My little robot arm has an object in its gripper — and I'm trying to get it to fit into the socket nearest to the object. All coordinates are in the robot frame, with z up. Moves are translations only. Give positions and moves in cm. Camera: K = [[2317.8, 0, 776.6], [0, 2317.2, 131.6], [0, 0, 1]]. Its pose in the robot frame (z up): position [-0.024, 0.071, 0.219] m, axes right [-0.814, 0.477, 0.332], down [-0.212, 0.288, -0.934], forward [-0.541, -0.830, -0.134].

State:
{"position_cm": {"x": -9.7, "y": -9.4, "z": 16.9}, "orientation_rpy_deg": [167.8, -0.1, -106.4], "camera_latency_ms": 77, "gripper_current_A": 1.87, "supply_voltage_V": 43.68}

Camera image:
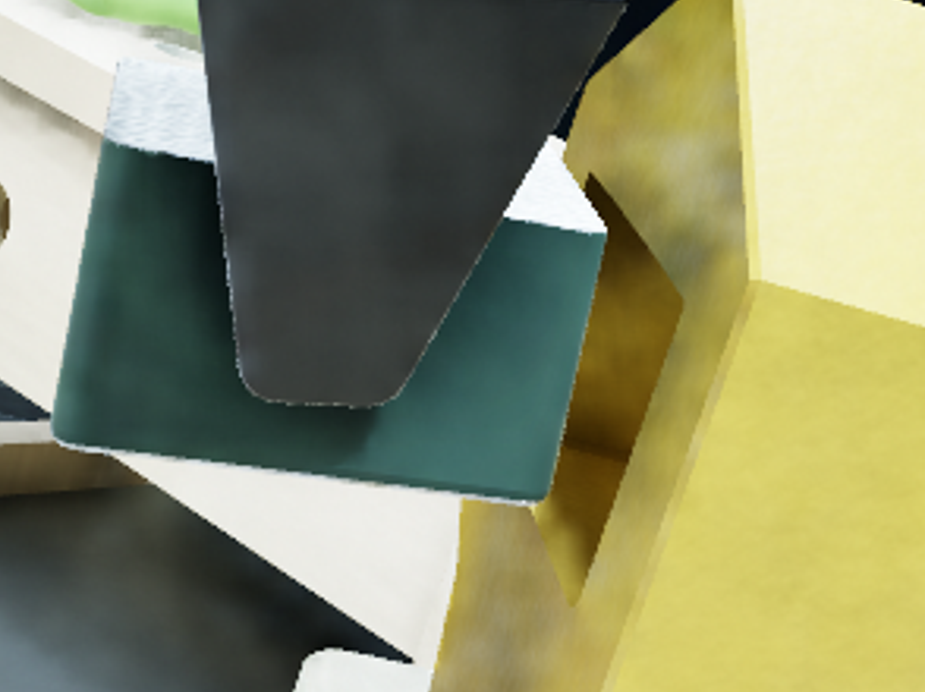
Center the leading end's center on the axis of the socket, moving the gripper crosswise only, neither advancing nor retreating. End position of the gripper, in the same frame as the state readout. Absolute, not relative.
{"x": -9.8, "y": -9.6, "z": 16.4}
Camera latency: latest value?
77 ms
